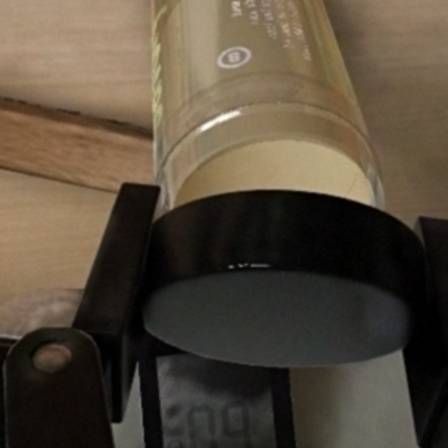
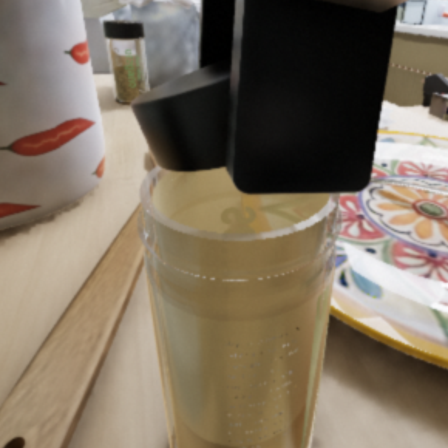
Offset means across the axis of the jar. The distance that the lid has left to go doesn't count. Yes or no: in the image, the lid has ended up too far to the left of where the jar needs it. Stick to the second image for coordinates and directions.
No

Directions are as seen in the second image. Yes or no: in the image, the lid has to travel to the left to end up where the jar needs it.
Yes

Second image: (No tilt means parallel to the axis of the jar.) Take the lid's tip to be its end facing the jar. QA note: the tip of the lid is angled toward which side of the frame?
Right

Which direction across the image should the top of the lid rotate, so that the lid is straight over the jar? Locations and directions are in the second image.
Right

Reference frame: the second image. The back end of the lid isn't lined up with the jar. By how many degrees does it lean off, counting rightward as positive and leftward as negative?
-20°

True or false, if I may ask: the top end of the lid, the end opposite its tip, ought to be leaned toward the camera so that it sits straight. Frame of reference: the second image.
True

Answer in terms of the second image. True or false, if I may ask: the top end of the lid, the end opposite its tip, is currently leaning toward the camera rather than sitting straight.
False

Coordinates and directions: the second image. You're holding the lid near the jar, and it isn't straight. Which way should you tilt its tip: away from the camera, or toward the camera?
away

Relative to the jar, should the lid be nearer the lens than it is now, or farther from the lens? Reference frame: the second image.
Nearer
